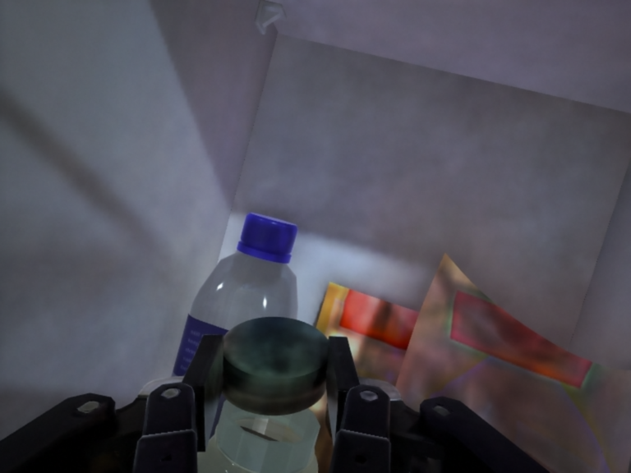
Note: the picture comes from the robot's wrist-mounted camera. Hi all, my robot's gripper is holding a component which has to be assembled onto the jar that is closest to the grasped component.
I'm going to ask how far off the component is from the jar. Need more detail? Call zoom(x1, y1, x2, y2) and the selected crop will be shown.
zoom(150, 280, 340, 470)
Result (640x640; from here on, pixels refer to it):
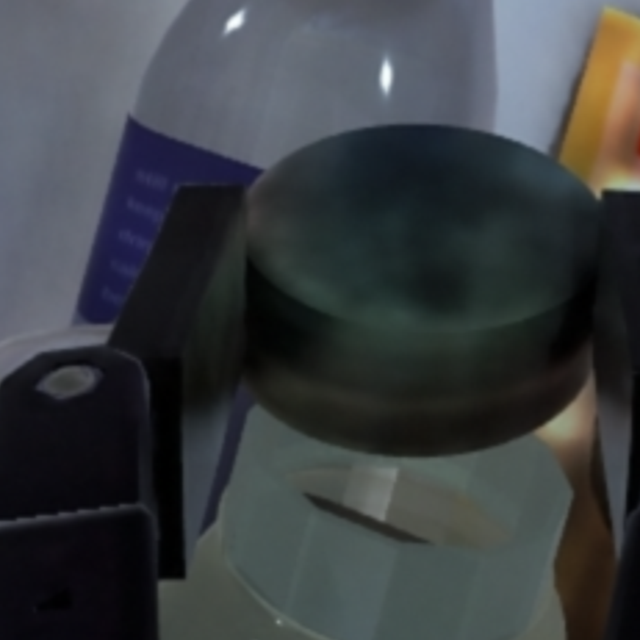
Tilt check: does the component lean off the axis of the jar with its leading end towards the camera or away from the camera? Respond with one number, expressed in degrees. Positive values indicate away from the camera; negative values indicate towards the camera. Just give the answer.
13
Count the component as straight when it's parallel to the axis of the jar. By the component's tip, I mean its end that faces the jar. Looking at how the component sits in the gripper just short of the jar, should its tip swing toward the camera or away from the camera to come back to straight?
Its tip should swing 13° toward the camera.
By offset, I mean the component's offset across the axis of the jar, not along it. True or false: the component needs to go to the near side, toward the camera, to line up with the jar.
True
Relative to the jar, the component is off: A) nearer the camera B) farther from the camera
B
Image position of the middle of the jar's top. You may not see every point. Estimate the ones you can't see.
(411, 452)
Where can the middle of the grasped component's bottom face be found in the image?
(415, 327)
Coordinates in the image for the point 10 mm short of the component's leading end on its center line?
(421, 254)
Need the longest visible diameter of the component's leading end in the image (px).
371
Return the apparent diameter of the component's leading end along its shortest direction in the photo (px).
233
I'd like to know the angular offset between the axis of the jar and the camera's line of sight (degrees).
62
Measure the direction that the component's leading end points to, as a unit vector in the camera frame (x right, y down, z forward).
[-0.10, 0.95, 0.28]
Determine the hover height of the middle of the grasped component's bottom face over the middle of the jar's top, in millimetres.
12
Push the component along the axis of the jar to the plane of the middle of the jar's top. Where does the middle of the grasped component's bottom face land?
(389, 422)
